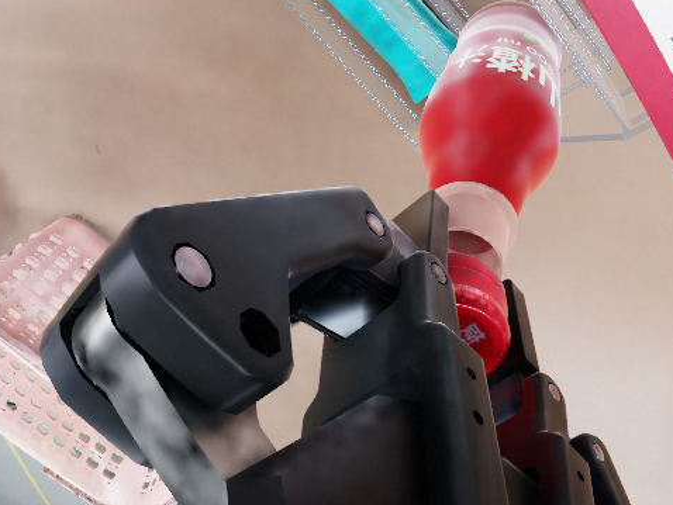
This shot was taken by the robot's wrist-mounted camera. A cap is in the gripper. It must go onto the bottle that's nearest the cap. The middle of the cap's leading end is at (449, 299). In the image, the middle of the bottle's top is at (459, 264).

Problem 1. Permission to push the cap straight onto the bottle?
No. Swing the cap's tail end 7° to the left and 9° further from the camera, pivoting on its leading end. Shift the cap 2.6 mm nearer to the camera. Then push it straight on.
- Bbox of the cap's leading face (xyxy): [394, 251, 505, 342]
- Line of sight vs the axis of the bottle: 39°
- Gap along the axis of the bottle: 11.3 mm
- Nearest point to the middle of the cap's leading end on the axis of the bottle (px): (452, 292)
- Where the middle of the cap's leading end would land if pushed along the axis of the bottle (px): (456, 271)
